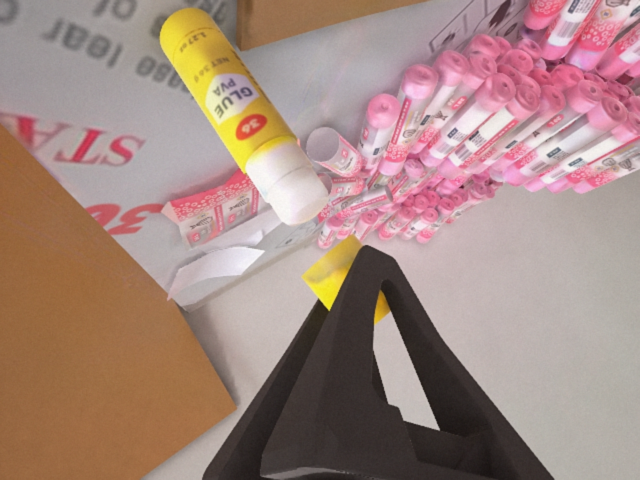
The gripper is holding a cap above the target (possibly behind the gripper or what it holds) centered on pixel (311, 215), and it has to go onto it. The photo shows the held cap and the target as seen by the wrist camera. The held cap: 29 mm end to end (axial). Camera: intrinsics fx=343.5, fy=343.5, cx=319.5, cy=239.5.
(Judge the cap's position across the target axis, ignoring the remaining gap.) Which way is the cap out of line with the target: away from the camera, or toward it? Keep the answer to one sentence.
It is out of line away from the camera.
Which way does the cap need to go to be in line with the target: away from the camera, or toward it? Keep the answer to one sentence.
It needs to go toward the camera.
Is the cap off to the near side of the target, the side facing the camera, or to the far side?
far
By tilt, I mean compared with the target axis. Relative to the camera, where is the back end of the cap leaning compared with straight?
Away from the camera
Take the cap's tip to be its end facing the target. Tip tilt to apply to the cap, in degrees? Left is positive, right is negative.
-5°
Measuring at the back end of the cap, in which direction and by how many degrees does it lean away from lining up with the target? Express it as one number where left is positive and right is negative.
-5°
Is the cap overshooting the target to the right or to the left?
left
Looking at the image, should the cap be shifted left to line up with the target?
No
